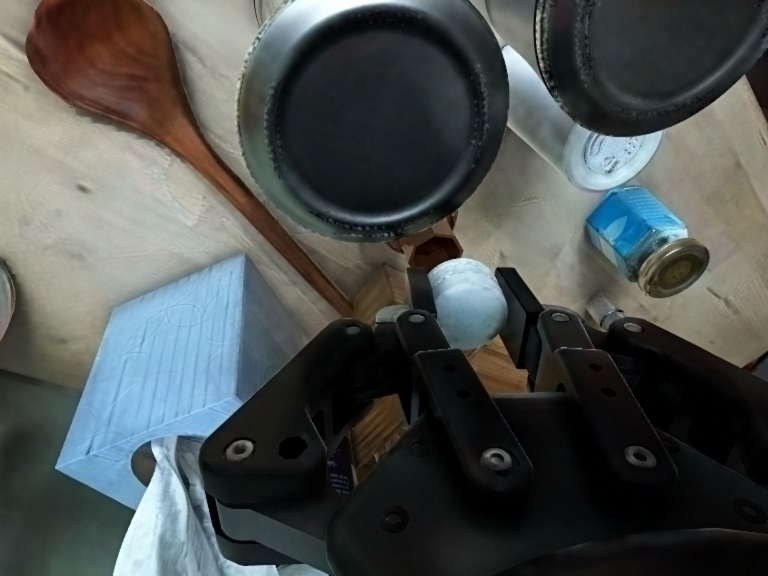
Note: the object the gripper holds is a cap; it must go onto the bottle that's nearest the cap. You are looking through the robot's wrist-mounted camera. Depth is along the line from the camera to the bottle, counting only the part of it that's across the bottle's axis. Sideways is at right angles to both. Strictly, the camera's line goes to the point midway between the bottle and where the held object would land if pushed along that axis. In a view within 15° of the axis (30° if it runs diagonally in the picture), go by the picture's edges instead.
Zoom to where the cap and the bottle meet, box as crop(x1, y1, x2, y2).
crop(370, 200, 560, 390)
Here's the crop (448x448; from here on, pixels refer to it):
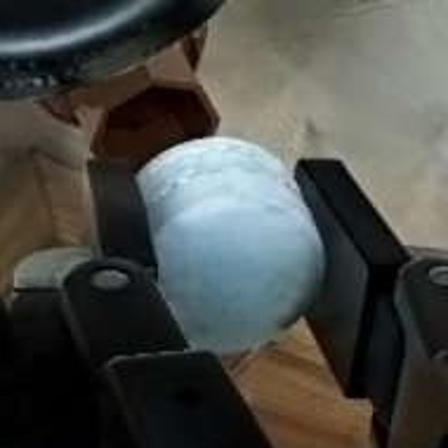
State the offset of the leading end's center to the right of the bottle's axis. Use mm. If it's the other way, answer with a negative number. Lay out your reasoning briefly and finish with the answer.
Leading end at (208, 217), bottle at (155, 134)
Gap along the axis ≈ 24.6 mm
Pushed straight on, it lands at (165, 130)
Its miss has a component of 10.5 px to the right
Scale that way ≈ 5.58 px/mm
Offset = 10.5 / 5.58 = 1.9 mm
Answer: +1.9
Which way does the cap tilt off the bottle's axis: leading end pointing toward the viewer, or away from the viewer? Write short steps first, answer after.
Leading end at (208, 217)
20 mm back along its center line: (233, 283)
If it were straight, that would be at (251, 302)
The difference has a component of 21.1 px toward the viewer
At about 4.44 px/mm, that's 21.1 / 4.44 = 4.8 mm
Its rear end leans asin(4.8 / 20) = 14° that way, so its leading end points away from the viewer
Answer: away
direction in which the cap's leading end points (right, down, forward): [-0.04, -0.48, 0.88]
